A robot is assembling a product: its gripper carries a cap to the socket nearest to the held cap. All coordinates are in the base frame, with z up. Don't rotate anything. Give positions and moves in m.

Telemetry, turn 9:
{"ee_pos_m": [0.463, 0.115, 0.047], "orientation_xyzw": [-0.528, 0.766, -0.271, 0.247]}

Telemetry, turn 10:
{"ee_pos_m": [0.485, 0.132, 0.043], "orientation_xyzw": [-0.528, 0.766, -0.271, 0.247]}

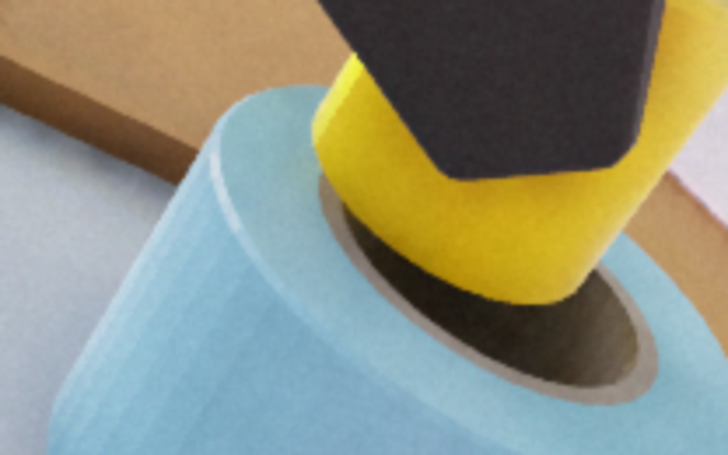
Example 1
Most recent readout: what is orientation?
[-0.528, 0.766, -0.271, 0.247]
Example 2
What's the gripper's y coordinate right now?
0.132
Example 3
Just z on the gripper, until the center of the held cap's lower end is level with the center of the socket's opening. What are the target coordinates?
[0.485, 0.132, 0.040]
